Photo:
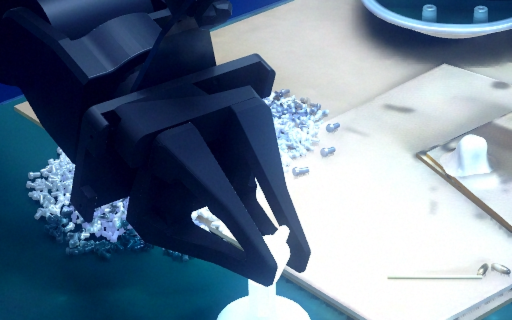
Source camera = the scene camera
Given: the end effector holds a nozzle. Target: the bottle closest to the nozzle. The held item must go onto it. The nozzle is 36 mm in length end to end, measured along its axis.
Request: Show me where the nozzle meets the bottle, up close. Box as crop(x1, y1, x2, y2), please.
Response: crop(200, 190, 330, 320)
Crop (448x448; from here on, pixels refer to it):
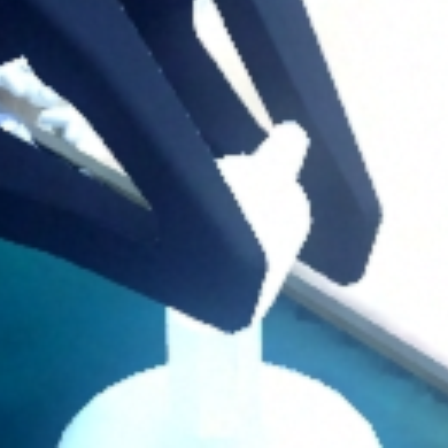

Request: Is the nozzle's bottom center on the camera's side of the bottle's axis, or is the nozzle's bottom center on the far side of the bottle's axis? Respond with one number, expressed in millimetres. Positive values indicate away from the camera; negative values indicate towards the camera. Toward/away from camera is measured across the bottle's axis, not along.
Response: 0

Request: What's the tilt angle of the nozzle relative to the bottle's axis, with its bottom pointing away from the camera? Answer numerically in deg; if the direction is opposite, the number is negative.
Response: 24.7

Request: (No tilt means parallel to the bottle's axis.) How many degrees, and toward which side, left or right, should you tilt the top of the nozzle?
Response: 18.9 degrees, left

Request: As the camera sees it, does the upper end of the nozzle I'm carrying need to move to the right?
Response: No
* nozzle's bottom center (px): [213, 278]
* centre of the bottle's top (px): [213, 306]
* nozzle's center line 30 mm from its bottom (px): [285, 160]
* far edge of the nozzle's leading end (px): [220, 226]
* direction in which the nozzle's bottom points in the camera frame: [-0.31, 0.56, 0.76]
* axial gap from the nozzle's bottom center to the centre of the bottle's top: 4 mm
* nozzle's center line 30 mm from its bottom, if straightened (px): [209, 86]
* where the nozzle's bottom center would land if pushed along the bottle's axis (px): [213, 305]
